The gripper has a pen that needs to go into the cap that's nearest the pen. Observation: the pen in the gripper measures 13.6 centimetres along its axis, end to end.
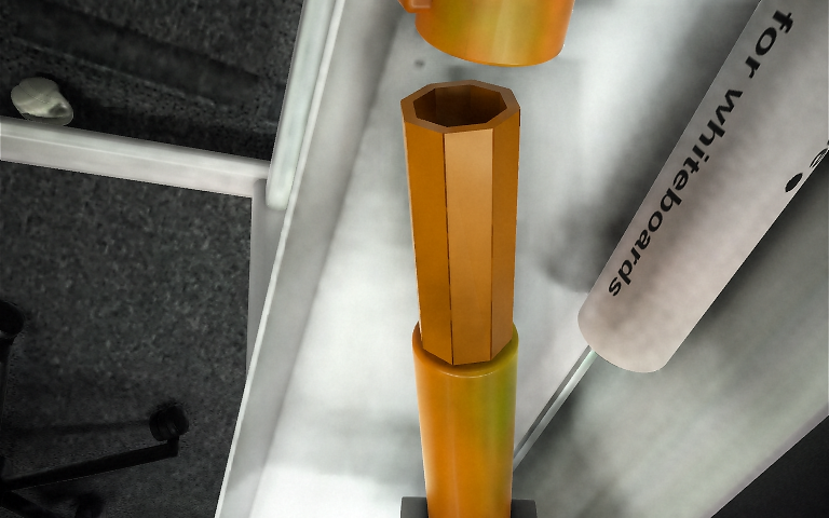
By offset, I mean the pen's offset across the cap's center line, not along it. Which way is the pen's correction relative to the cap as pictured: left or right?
Right

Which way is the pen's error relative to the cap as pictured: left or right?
Left

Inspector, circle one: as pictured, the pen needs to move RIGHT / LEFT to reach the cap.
Right

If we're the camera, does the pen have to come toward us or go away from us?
away from us

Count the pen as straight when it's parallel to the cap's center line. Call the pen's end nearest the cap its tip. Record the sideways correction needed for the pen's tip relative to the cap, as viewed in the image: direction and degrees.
Right, 10.7°
